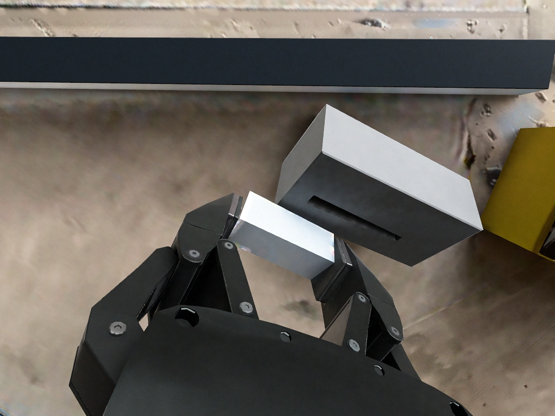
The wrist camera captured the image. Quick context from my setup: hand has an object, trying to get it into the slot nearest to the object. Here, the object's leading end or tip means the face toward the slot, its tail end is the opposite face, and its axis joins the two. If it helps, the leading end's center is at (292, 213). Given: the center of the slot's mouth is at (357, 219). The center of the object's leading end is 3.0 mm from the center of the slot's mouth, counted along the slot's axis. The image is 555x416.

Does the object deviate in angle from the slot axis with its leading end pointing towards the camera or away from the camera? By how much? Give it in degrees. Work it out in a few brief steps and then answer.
If it were straight, the object would be seen about 53° from end-on
It's seen about 43° from end-on
Its tail end leans 53 - 43 = 10° towards the camera, so its leading end points away from the camera
Answer: away, 10 degrees
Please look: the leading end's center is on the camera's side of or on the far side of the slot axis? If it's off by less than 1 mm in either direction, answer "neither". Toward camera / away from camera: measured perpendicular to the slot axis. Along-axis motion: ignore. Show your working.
Leading end at (292, 213), slot at (357, 219)
Gap along the axis ≈ 3.0 mm
Pushed straight in, it lands at (293, 208)
Its miss has a component of 6.1 px towards the camera
Scale that way ≈ 1.25 px/mm
Offset = 6.1 / 1.25 = 4.9 mm
Answer: camera's side
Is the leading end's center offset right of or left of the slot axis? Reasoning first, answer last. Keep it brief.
Leading end at (292, 213), slot at (357, 219)
Gap along the axis ≈ 3.0 mm
Pushed straight in, it lands at (293, 208)
Its miss has a component of 64.3 px left
Scale that way ≈ 2.05 px/mm
Offset = 64.3 / 2.05 = 31.4 mm
Answer: left
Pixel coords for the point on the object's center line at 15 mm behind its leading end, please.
(288, 235)
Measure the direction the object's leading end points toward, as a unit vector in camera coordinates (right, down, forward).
[0.15, -0.66, 0.73]
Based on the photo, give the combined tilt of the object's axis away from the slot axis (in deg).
9 degrees
